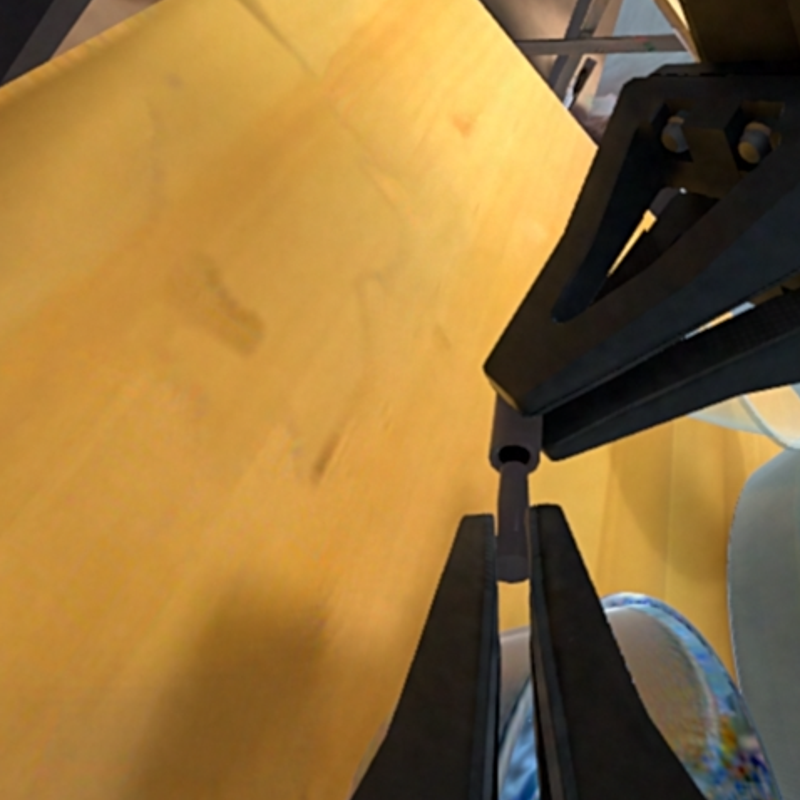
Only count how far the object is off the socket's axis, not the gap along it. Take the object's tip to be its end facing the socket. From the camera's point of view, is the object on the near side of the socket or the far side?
The far side.
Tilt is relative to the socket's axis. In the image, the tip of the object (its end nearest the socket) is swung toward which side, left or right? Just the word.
left
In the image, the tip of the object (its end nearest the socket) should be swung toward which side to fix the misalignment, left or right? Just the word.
right
